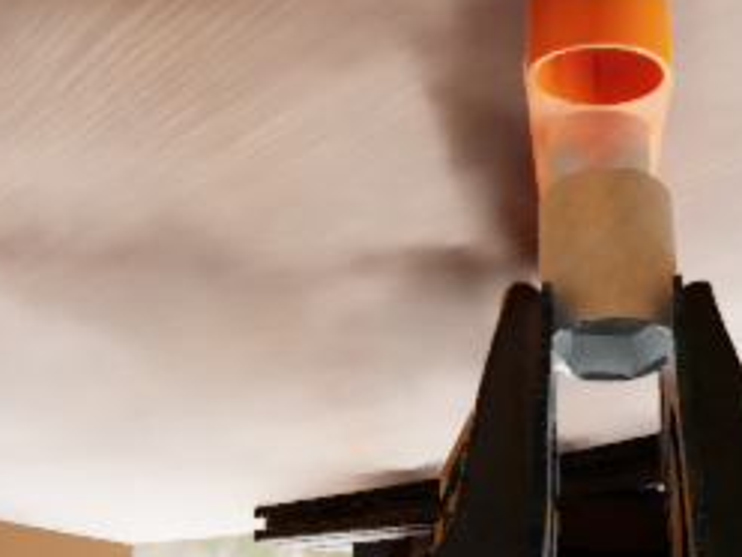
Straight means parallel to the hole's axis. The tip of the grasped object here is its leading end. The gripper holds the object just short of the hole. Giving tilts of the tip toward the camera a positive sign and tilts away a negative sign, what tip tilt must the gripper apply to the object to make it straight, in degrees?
+14°
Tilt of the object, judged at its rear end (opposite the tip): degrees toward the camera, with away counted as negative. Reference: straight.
14°
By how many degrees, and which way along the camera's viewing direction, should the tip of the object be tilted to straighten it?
14° toward the camera
